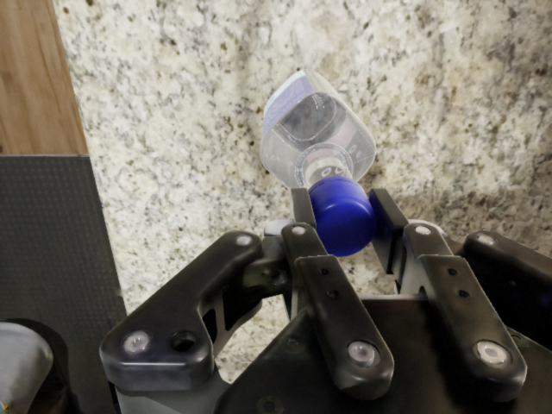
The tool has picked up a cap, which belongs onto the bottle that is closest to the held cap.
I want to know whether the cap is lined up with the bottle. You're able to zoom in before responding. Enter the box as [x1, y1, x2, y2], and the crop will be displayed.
[250, 150, 370, 270]
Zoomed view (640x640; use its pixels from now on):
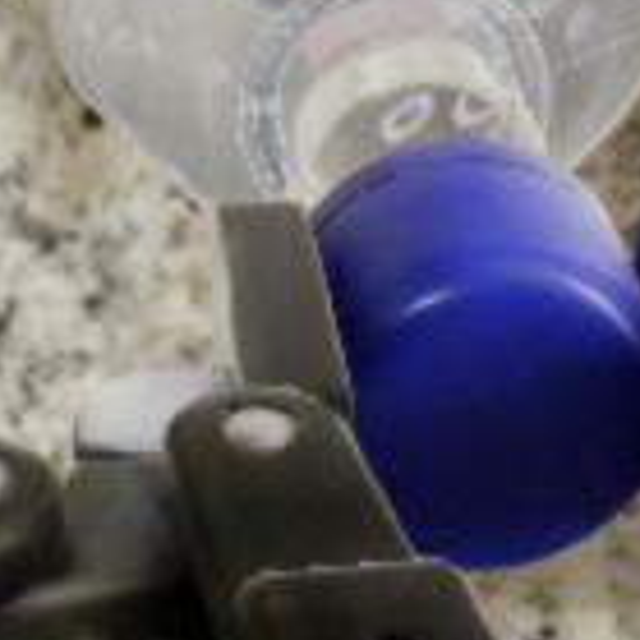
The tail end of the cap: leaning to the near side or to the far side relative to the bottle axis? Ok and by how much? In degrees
3° to the far side
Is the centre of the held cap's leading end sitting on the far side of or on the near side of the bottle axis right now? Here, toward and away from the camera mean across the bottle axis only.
Far side
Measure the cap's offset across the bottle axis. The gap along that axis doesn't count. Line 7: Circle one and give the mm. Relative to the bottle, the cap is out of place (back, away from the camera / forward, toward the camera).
Back, away from the camera, 1.7 mm
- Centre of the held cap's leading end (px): (449, 296)
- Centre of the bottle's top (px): (419, 191)
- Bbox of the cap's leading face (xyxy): [275, 137, 623, 441]
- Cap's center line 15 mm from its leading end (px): (477, 386)
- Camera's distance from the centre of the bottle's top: 19.3 cm
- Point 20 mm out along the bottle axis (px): (449, 283)
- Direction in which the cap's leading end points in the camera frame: [-0.01, -0.49, 0.87]
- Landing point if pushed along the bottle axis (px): (421, 207)
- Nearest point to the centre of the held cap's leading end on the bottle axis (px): (447, 278)
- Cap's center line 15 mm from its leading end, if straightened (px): (475, 379)
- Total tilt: 3°
